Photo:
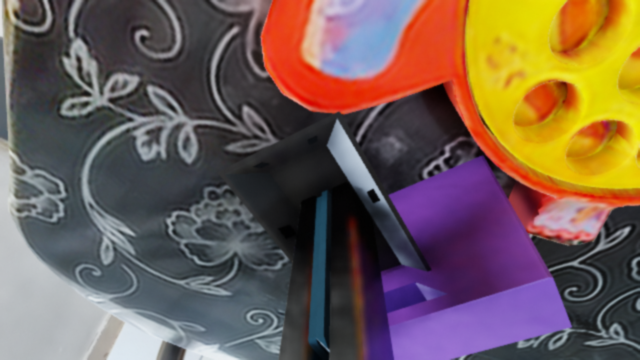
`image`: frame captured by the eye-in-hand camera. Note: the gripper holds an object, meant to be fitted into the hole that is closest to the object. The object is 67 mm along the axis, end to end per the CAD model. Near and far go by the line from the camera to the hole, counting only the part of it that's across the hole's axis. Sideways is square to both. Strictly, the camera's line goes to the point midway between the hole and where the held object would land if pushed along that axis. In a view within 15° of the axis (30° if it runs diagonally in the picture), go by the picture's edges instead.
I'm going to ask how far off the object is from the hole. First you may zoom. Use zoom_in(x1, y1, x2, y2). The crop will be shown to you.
zoom_in(200, 60, 500, 360)
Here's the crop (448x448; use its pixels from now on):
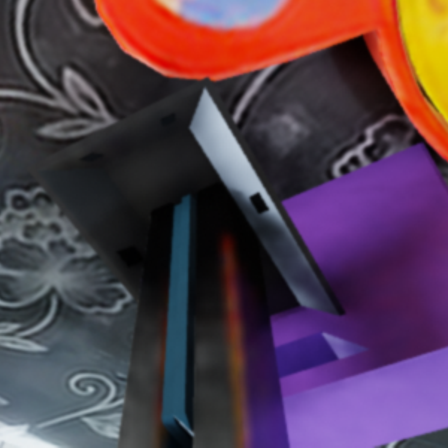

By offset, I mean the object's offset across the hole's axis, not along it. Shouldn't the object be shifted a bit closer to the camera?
Yes

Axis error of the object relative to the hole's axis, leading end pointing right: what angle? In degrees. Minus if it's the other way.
-1

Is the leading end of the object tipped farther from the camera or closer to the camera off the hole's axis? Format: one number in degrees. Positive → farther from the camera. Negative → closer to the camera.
-1

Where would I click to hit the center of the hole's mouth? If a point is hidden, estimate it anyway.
x=280, y=361

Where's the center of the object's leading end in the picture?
x=263, y=328

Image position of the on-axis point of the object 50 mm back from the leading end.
x=159, y=178

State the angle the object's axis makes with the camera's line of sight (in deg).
46°

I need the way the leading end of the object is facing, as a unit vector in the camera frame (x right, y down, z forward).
[0.50, 0.73, 0.46]

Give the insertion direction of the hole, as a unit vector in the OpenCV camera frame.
[0.51, 0.72, 0.48]

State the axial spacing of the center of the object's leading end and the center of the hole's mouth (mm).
2.6 mm

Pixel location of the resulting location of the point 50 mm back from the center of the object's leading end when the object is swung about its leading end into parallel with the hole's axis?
x=155, y=182

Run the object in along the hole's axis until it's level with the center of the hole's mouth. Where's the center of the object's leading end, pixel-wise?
x=268, y=334
